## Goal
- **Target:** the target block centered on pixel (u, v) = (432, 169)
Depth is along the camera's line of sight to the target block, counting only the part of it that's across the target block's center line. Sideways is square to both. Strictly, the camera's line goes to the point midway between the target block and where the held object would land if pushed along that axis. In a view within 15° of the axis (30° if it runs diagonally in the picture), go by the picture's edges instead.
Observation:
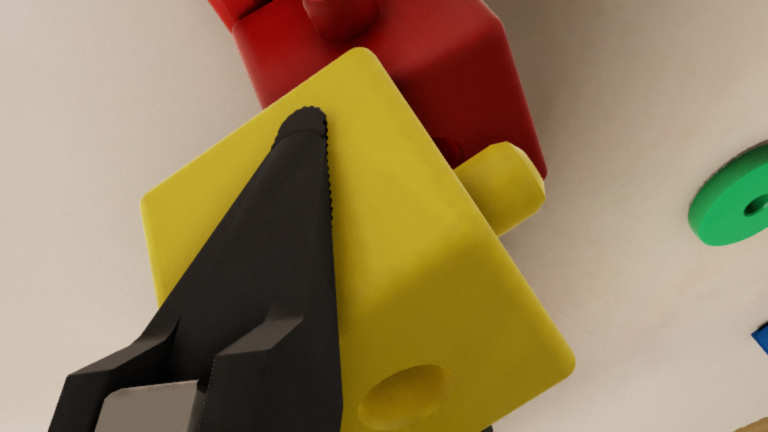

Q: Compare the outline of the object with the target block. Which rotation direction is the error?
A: Counterclockwise
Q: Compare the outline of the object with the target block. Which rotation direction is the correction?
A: Clockwise
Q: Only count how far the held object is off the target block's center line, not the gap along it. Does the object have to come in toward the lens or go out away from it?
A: out
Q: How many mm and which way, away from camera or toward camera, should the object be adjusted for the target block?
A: 8.9 mm away from the camera.
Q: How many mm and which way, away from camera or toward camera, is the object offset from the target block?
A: 8.9 mm toward the camera.
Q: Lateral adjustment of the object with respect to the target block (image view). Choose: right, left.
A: Right
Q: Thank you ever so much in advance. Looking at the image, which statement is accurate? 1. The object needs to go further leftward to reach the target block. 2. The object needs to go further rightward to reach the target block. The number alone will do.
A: 2
